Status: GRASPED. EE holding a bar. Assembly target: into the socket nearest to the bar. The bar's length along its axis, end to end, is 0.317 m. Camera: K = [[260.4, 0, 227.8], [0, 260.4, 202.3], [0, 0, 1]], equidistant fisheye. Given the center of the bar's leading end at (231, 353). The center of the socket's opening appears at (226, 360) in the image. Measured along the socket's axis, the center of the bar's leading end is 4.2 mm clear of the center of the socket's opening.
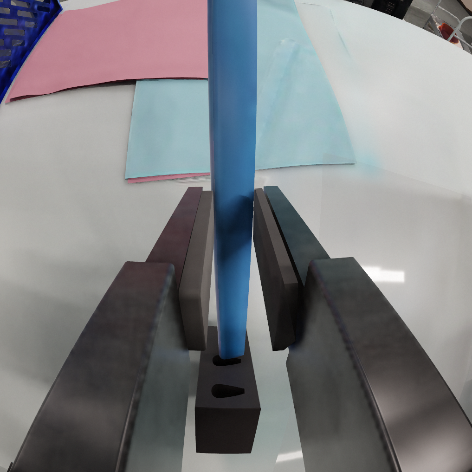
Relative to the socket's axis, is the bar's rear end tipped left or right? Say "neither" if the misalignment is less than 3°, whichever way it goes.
neither
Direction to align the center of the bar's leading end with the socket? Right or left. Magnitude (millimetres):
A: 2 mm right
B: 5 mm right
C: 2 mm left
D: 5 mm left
C
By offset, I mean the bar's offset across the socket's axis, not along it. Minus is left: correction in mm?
-2 mm
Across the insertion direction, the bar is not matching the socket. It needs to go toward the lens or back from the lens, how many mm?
Toward the lens, 2 mm.
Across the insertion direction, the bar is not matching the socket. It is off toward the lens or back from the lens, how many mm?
Back from the lens, 2 mm.
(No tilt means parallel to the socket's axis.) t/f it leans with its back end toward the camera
true
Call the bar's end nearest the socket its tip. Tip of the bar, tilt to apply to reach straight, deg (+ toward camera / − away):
22.1°
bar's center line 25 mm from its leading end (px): (231, 326)
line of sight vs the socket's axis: 50.7°
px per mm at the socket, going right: 1.9
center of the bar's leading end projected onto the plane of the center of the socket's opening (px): (230, 359)
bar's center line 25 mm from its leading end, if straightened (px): (234, 313)
